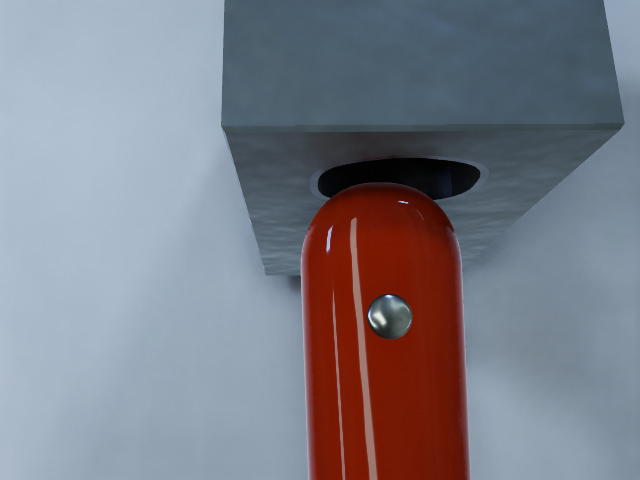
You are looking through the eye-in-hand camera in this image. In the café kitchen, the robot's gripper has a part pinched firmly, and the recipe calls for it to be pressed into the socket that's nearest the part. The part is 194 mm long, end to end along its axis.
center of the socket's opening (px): (397, 182)
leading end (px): (376, 186)
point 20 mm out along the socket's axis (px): (407, 347)
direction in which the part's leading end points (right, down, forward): [-0.01, -0.97, 0.25]
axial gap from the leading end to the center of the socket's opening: 1 mm
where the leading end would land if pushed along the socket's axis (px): (376, 178)

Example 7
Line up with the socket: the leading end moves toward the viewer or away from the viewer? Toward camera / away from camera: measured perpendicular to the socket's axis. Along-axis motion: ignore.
away

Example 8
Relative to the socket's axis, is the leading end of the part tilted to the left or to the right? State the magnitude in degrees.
1° right
